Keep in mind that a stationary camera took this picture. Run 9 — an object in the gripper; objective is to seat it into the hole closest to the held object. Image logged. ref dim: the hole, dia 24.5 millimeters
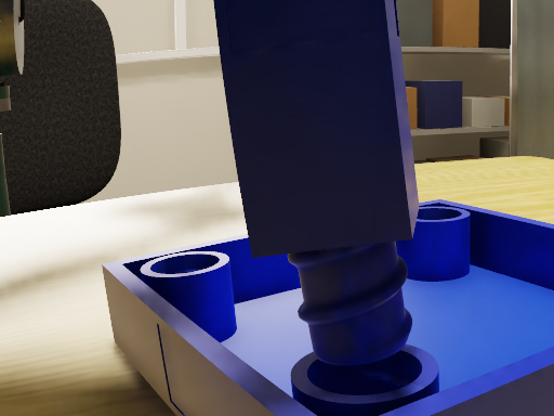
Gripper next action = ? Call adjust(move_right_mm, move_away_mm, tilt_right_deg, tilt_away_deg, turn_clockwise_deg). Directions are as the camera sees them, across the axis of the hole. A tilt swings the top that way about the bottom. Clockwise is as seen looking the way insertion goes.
adjust(0.3, 0.4, 6, -1, 0)
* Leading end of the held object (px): [361, 346]
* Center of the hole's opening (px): [364, 368]
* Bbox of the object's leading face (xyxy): [314, 327, 409, 367]
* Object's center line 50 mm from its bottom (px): [325, 102]
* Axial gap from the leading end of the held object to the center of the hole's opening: 5.4 mm
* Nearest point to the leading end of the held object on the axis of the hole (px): [363, 345]
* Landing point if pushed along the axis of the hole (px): [363, 369]
